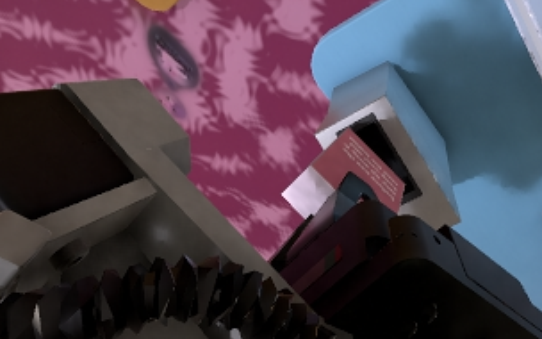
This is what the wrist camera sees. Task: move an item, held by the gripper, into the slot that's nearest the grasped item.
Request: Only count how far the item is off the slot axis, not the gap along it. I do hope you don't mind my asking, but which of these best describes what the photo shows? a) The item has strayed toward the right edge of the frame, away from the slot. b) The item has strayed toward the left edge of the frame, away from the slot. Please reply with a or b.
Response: b
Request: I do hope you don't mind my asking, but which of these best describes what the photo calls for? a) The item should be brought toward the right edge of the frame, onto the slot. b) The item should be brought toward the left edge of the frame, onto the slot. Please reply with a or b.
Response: a
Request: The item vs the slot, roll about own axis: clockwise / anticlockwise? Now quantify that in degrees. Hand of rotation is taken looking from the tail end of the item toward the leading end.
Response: anticlockwise, 15°
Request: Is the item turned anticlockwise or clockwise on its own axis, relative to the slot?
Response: anticlockwise
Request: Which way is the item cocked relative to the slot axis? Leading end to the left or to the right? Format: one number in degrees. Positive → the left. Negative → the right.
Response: -6
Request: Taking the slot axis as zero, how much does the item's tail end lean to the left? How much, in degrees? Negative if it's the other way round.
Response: 6
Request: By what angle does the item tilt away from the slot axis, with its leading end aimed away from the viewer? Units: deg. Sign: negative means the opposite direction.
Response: 4
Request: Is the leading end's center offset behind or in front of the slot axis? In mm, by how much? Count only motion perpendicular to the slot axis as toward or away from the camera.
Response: in front, 1 mm
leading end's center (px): [365, 166]
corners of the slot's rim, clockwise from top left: [343, 138], [374, 121], [415, 189], [384, 204]
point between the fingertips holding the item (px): [345, 191]
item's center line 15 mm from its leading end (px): [360, 174]
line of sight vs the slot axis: 23°
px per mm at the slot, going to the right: 1.7
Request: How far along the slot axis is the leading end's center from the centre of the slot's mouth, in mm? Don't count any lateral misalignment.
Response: Can't tell exactly from this far: probably 0 to 16 mm. A closer look would help.
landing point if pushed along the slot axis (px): [366, 160]
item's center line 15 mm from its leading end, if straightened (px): [363, 177]
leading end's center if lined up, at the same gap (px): [378, 170]
